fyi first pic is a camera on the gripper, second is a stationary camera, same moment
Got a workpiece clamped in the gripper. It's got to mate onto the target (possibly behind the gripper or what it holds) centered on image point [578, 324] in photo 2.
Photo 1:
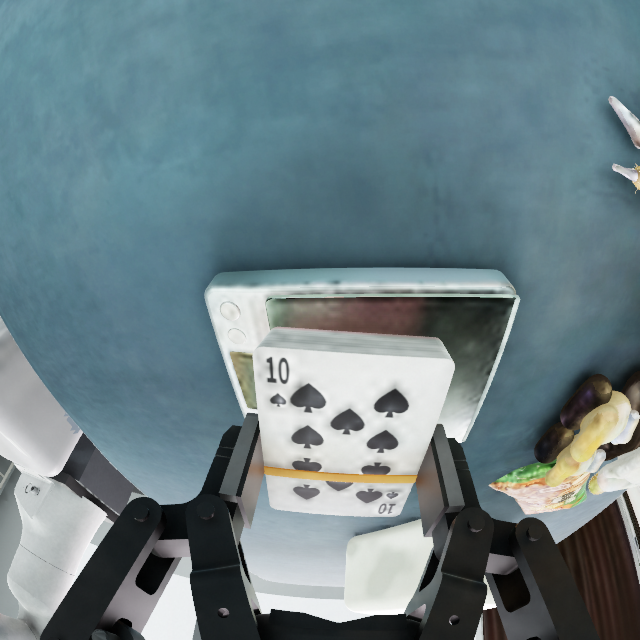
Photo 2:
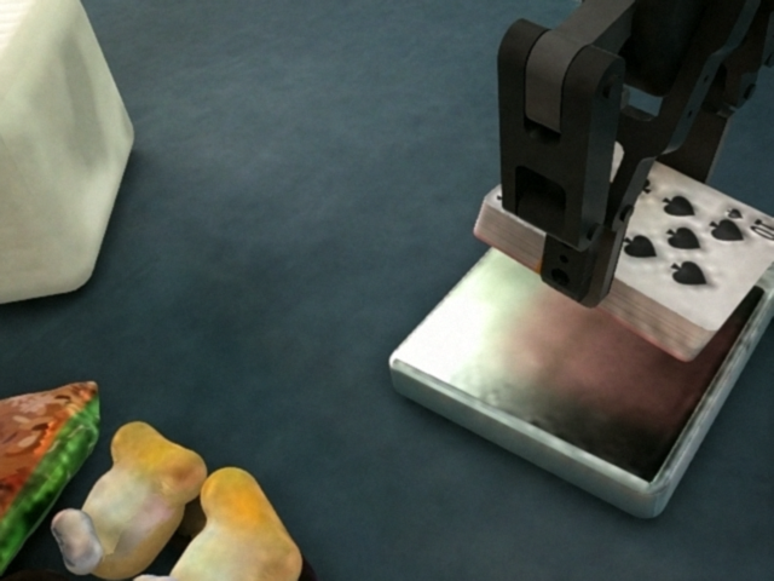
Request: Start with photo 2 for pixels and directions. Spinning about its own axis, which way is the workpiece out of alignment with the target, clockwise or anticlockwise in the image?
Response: It's out clockwise.

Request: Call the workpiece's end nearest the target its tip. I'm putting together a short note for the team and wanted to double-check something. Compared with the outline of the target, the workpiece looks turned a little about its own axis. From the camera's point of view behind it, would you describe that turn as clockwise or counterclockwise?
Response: Clockwise

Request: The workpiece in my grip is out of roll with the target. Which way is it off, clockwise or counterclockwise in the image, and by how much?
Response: Clockwise, by 5°.

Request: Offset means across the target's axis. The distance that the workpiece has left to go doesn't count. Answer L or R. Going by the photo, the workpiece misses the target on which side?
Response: R

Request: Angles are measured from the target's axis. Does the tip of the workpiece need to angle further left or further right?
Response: Further right

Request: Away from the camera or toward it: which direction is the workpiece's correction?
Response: Toward the camera.

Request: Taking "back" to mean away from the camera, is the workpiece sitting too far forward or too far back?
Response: too far back

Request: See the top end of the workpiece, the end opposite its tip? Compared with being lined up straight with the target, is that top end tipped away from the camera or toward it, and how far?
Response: Toward the camera, 4 degrees.

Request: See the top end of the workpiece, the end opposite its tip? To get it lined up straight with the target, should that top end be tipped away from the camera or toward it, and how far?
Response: Away from the camera, 4 degrees.

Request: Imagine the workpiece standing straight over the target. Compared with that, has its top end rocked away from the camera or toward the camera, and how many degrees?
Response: Toward the camera, 4 degrees.
